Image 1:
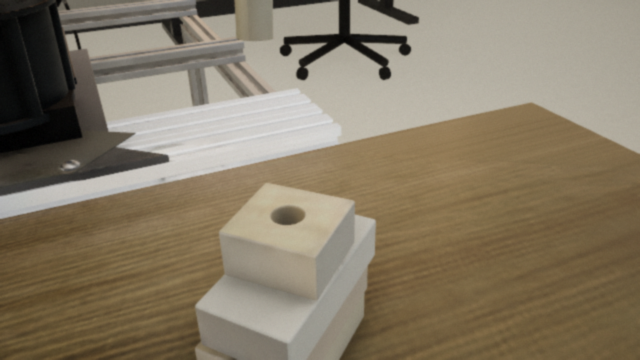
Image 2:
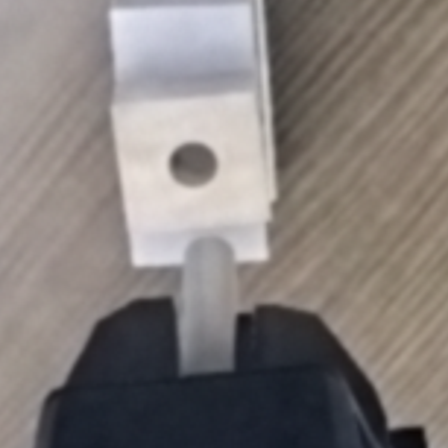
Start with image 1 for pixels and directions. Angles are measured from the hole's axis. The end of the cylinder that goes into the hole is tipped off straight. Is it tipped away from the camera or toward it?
toward
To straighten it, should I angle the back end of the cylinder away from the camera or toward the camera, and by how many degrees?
Toward the camera, 7 degrees
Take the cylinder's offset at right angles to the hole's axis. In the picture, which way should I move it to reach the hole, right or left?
right
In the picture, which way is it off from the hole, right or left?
left
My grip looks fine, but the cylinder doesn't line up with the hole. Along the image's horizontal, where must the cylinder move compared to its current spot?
To the right of it.
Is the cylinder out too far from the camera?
No
